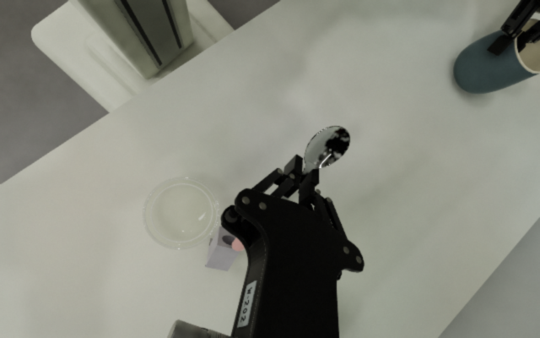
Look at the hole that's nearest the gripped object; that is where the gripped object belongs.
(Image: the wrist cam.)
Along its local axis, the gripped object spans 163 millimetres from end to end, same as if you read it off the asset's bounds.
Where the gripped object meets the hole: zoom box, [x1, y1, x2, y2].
[190, 200, 290, 300]
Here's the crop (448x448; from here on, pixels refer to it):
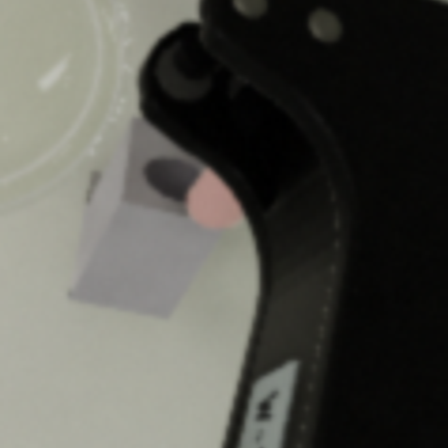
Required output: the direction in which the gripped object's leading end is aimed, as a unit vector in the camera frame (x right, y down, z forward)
[-0.53, 0.67, 0.52]
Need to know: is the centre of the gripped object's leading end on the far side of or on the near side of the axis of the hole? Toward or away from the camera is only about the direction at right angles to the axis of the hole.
near side
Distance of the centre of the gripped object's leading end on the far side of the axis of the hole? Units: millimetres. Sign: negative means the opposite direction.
-7
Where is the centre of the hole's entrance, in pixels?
(176, 179)
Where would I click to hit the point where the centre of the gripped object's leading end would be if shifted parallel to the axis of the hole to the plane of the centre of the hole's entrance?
(201, 221)
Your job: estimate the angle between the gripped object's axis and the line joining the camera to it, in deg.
38 deg
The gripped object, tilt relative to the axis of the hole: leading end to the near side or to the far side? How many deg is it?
far side, 2 deg
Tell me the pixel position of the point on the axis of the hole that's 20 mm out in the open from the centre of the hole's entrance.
(206, 127)
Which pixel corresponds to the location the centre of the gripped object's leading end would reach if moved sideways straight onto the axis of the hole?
(179, 175)
